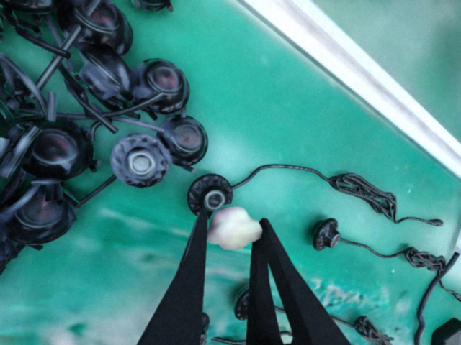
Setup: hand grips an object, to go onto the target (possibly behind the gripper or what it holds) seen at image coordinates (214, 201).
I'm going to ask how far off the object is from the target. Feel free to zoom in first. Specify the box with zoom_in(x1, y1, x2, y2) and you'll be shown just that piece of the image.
zoom_in(180, 160, 280, 260)
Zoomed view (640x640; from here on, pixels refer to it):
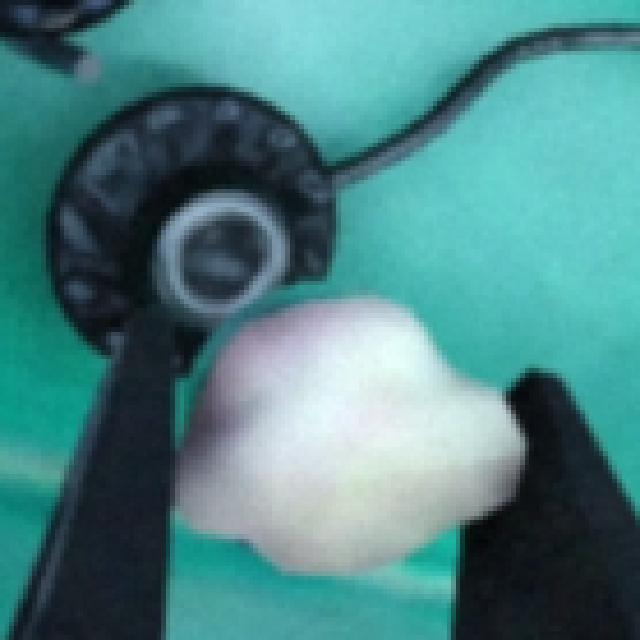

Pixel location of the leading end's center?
x=314, y=403

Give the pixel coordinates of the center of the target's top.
x=223, y=260

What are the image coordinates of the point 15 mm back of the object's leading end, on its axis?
x=342, y=483

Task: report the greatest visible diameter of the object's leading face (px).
262 px

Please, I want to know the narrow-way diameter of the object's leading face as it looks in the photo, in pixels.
233 px

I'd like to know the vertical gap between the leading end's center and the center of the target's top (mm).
46.4 mm

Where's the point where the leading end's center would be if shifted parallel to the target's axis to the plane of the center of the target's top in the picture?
x=182, y=259

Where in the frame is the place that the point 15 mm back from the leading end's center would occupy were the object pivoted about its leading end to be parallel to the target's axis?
x=376, y=470

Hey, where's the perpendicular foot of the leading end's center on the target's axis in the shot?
x=365, y=402

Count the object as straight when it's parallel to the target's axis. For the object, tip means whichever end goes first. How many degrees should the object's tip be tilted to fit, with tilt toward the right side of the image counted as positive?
-11.7°

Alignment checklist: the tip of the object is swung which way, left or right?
right

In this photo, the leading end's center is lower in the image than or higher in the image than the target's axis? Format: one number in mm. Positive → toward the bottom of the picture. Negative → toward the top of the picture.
-0.8

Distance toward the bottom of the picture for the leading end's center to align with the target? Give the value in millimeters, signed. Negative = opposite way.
0.8

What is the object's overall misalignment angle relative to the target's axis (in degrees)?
12.1°

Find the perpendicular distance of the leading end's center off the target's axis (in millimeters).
5.4 mm
